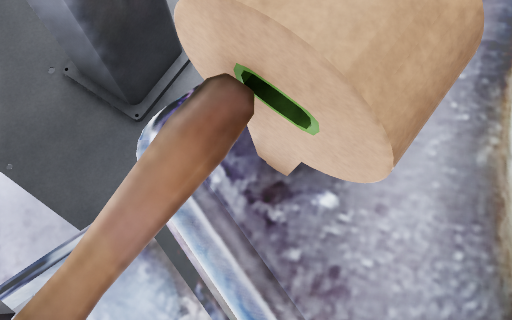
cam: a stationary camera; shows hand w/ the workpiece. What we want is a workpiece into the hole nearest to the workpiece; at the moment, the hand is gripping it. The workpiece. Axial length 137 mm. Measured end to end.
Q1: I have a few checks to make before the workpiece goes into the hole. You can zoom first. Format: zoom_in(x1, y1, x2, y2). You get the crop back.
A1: zoom_in(110, 0, 420, 310)
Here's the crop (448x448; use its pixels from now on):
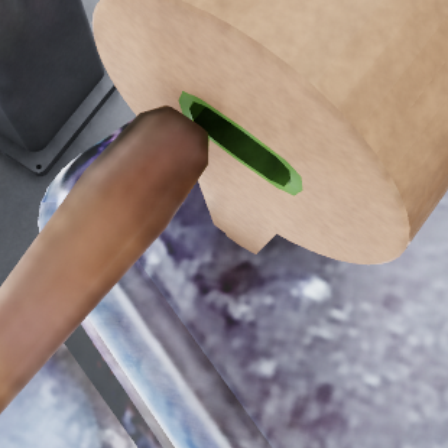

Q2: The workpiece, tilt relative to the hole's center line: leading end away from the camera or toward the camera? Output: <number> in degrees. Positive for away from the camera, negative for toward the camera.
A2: 2

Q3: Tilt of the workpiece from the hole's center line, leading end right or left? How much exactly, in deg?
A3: Left, 2°

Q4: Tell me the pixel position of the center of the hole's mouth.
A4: [239, 144]

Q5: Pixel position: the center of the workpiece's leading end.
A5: [189, 118]

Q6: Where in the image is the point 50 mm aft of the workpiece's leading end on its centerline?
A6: [31, 316]

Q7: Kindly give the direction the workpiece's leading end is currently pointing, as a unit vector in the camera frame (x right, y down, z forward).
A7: [0.58, -0.77, 0.26]

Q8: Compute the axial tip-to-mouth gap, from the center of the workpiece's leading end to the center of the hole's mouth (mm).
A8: 2.1 mm

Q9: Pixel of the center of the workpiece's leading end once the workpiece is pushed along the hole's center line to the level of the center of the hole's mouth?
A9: [196, 110]
